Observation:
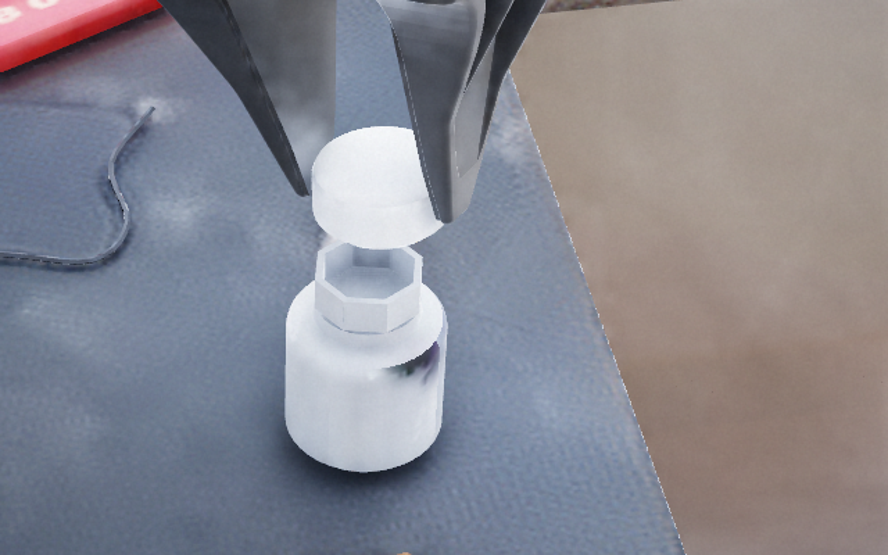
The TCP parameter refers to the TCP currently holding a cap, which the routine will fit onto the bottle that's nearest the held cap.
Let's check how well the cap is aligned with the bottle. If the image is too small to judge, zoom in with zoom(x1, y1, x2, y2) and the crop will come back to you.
zoom(250, 90, 510, 350)
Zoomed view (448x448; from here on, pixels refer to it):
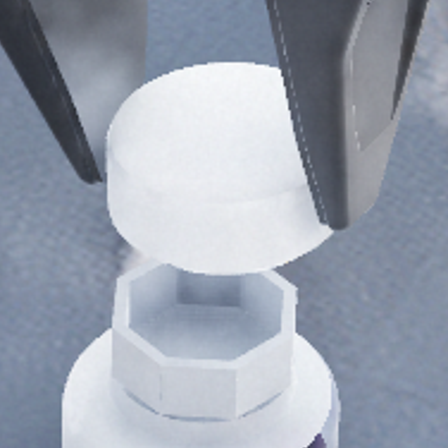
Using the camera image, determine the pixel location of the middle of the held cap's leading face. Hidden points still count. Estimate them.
(228, 208)
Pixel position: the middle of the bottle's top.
(204, 307)
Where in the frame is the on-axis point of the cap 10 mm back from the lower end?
(226, 136)
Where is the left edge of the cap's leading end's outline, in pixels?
(108, 210)
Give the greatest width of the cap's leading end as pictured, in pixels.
239
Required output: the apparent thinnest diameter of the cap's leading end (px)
145
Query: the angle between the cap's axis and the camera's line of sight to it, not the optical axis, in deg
53
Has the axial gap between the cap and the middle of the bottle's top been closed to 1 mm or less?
no
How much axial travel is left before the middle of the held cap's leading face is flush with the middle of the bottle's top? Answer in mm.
11 mm
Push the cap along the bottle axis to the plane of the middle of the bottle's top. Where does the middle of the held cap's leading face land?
(226, 280)
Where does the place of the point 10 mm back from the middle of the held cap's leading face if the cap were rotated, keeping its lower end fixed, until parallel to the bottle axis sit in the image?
(230, 139)
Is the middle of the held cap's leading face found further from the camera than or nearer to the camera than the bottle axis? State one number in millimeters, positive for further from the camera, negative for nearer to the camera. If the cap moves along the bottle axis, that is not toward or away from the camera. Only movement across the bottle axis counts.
5
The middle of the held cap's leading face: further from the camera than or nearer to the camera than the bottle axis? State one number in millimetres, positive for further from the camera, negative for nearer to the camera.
5
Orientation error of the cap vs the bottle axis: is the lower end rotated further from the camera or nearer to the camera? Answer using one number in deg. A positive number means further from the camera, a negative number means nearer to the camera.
-3
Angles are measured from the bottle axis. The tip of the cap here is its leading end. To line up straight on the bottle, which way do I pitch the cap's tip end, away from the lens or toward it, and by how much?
Away from the lens, 3°
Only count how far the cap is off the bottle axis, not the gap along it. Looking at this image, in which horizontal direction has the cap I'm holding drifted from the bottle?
To the right.
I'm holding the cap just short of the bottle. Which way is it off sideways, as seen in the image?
Right.
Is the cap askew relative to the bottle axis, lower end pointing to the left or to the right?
right
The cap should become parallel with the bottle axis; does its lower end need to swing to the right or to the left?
left
